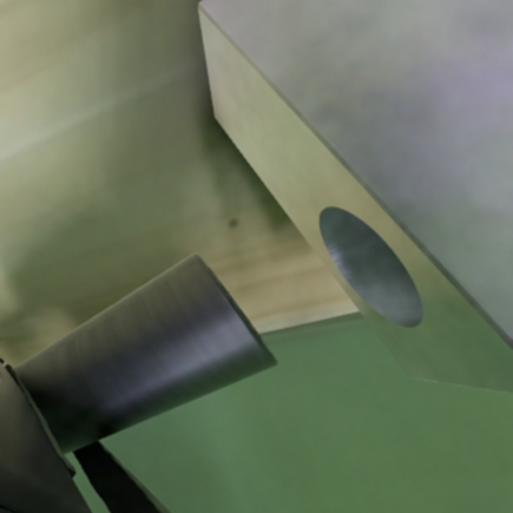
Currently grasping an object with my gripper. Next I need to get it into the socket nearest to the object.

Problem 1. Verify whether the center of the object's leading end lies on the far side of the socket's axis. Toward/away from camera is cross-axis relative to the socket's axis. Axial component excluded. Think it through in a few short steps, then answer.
Leading end at (235, 303), socket at (362, 265)
Gap along the axis ≈ 29.3 mm
Pushed straight in, it lands at (380, 246)
Its miss has a component of 26.6 px towards the camera
Scale that way ≈ 1.96 px/mm
Offset = 26.6 / 1.96 = 13.6 mm
Final answer: No
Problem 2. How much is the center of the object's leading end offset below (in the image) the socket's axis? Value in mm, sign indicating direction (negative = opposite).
-2.4
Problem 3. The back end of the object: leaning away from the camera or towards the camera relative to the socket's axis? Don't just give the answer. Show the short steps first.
Leading end at (235, 303)
50 mm back along its center line: (82, 384)
If it were straight, that would be at (71, 368)
The difference has a component of 3.4 px away from the camera
At about 1.51 px/mm, that's 3.4 / 1.51 = 2.3 mm
Its back end leans asin(2.3 / 50) = 3° that way, so its leading end points towards the camera
Final answer: Away
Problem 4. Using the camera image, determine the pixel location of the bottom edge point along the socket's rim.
(408, 327)
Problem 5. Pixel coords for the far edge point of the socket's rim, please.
(340, 272)
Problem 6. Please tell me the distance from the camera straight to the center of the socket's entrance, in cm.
10.5 cm
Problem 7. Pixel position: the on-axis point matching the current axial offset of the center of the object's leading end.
(238, 312)
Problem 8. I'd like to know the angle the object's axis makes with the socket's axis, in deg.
7 degrees
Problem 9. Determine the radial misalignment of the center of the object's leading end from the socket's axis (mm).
13.8 mm
